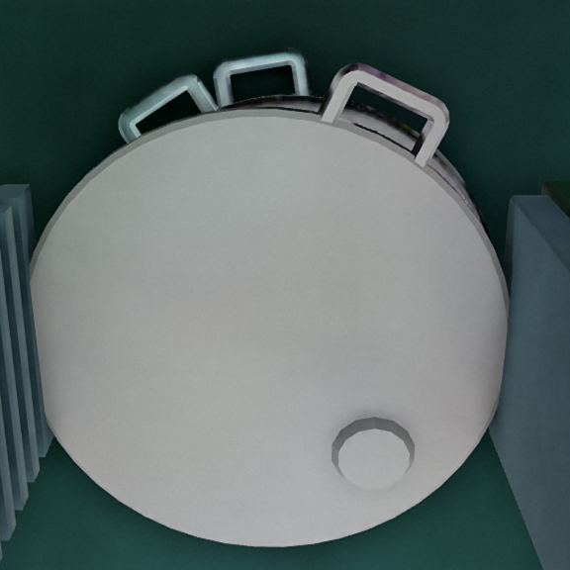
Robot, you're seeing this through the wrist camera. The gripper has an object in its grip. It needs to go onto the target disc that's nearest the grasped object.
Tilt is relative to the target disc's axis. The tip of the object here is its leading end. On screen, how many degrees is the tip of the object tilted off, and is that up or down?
11°, up
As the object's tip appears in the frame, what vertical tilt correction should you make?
Tip tilted down
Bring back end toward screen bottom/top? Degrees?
Toward screen top, 11°
